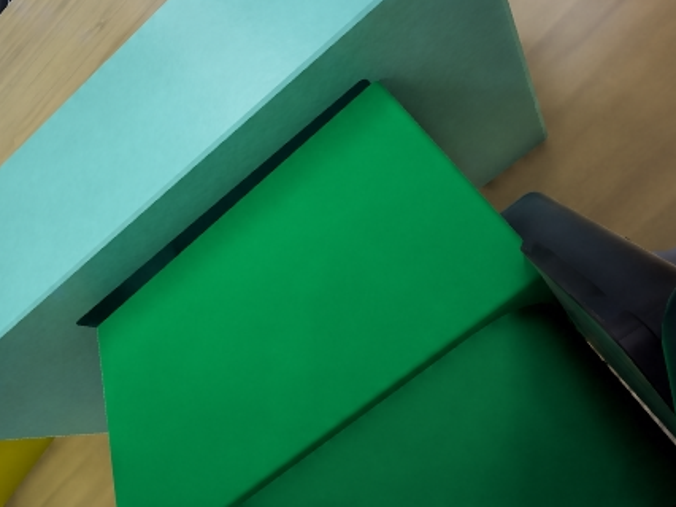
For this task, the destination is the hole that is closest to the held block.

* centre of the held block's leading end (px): [284, 245]
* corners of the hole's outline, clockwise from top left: [73, 324], [365, 76], [436, 164], [205, 342]
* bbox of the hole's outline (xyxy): [73, 76, 436, 342]
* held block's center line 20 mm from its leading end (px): [326, 336]
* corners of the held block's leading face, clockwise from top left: [93, 328], [376, 77], [451, 173], [221, 359]
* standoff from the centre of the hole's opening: 3.2 mm
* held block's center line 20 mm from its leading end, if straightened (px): [330, 341]
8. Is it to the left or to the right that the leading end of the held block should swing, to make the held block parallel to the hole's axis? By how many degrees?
left, 1 deg
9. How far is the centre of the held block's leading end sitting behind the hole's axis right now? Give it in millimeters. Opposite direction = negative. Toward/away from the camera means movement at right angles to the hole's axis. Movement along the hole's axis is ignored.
-0.4
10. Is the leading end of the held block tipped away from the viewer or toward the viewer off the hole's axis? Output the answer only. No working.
away
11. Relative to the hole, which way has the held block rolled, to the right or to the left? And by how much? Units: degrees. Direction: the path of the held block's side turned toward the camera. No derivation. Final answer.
0 deg
